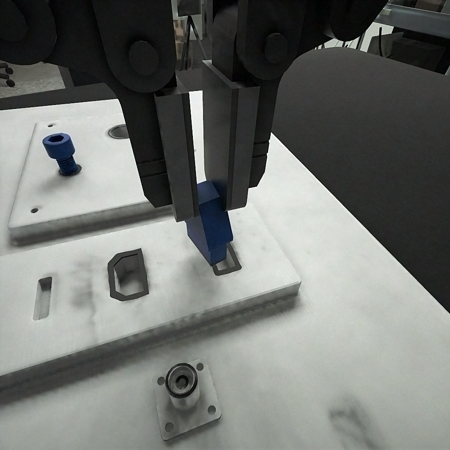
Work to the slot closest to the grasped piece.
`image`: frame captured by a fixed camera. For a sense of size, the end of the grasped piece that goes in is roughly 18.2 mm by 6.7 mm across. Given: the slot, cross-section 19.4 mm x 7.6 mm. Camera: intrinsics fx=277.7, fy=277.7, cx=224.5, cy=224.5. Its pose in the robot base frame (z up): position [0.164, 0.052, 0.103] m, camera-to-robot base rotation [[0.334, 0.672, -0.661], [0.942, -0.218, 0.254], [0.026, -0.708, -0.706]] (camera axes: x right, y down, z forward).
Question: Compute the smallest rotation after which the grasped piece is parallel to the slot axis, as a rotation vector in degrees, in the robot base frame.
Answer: [0, 1, 0]
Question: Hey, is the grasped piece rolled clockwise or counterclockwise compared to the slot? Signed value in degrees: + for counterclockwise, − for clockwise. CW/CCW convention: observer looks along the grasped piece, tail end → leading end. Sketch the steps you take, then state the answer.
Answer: Across its leading end, its midline runs from (198, 250) to (213, 243)
Matched to the slot, that would run from (197, 248) to (214, 244)
So it's rolled about 13° counterclockwise
Answer: 13
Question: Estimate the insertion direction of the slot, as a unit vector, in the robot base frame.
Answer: [0.00, 0.00, -1.00]
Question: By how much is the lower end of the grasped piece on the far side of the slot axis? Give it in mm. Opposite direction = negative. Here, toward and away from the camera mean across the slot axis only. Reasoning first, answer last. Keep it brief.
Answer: Leading end at (206, 246), slot at (219, 250)
Gap along the axis ≈ 7.7 mm
Pushed straight in, it lands at (206, 259)
Its miss has a component of 8.7 px towards the camera
Scale that way ≈ 1.93 px/mm
Offset = 8.7 / 1.93 = 4.5 mm
Answer: -4.5
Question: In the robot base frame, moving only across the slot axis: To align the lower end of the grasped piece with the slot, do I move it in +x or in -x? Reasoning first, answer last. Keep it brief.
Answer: Move right ≈ 5.3 mm, along [0.30, 0.95, 0.00]
Move away from the camera ≈ 4.5 mm, along [-0.95, 0.30, 0.00]
x: 5.3 × 0.3 + 4.5 × -0.95 = -2.7 mm
Answer: -x
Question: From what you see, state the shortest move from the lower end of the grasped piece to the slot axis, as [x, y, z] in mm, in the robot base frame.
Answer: [-2.7, 6.4, 0.0]
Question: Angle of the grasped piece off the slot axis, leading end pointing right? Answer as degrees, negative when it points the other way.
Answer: 1
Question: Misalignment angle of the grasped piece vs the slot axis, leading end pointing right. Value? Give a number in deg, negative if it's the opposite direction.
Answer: 1
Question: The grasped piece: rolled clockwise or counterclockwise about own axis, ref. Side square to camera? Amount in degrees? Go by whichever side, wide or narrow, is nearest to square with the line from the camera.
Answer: 28 degrees counterclockwise
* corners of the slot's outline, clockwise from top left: (204, 235), (220, 232), (236, 266), (218, 271)
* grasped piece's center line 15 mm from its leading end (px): (204, 217)
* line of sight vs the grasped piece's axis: 42 degrees
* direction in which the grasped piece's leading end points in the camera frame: [-0.02, 0.72, 0.69]
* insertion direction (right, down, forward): [-0.03, 0.71, 0.71]
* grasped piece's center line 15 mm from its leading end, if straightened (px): (205, 217)
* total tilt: 1 degree
